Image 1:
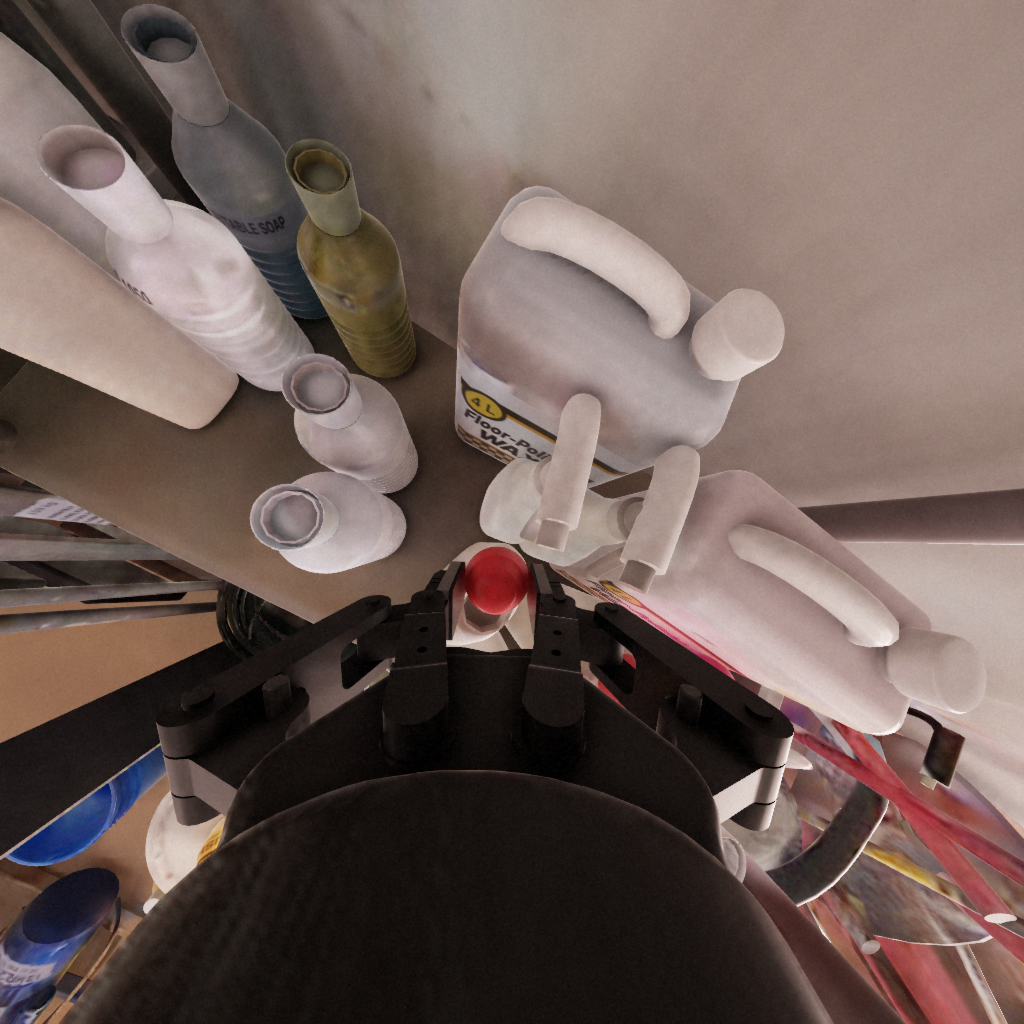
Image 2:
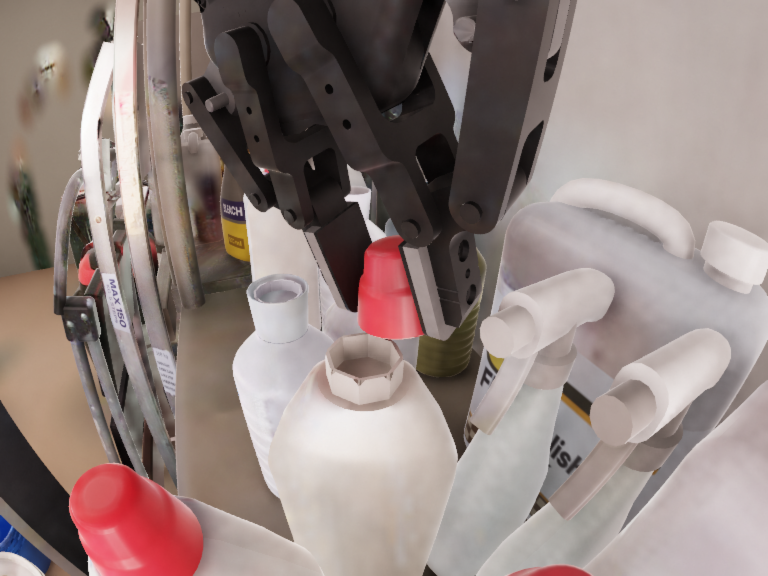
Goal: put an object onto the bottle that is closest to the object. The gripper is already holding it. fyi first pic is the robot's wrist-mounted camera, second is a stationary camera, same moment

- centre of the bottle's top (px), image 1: (486, 609)
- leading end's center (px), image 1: (496, 579)
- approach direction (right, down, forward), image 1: [-0.20, 0.08, 0.98]
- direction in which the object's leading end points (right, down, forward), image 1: [-0.02, 0.02, 1.00]
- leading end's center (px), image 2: (404, 314)
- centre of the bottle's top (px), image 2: (364, 353)
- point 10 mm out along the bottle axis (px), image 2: (364, 331)
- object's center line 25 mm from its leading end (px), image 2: (395, 251)
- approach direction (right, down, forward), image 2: [-0.03, 0.87, 0.49]
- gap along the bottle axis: 10.0 mm
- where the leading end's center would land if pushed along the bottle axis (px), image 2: (402, 336)
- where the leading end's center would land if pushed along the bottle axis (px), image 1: (494, 576)
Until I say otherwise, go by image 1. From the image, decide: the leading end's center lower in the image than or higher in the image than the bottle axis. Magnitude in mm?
higher, 17.7 mm
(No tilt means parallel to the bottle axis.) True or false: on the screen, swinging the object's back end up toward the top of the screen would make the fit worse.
False
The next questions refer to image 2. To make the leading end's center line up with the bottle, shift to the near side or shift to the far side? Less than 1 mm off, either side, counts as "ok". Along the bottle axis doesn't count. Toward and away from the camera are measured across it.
near side
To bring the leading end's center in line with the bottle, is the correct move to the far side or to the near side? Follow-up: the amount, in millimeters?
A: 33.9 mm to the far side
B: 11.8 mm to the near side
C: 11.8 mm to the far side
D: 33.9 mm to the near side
B
